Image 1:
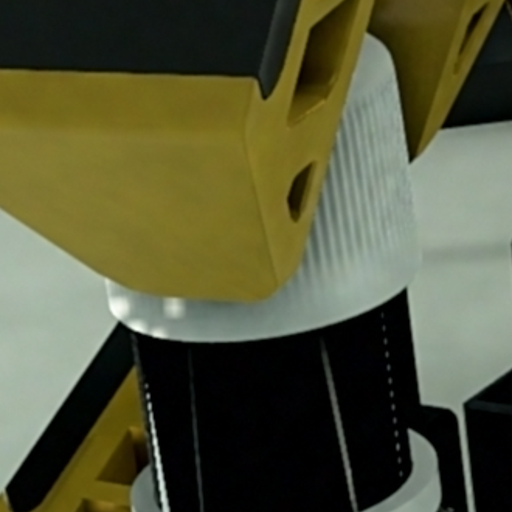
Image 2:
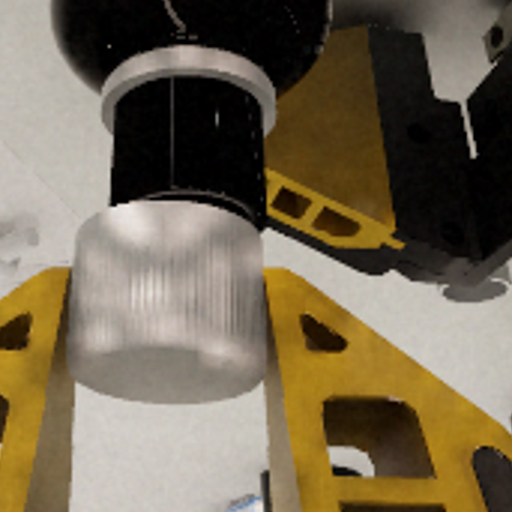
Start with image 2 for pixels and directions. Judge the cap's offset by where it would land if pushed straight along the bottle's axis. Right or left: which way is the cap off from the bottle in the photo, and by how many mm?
Left, 2.7 mm
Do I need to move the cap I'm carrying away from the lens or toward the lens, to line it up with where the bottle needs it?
I need to move it toward the lens.
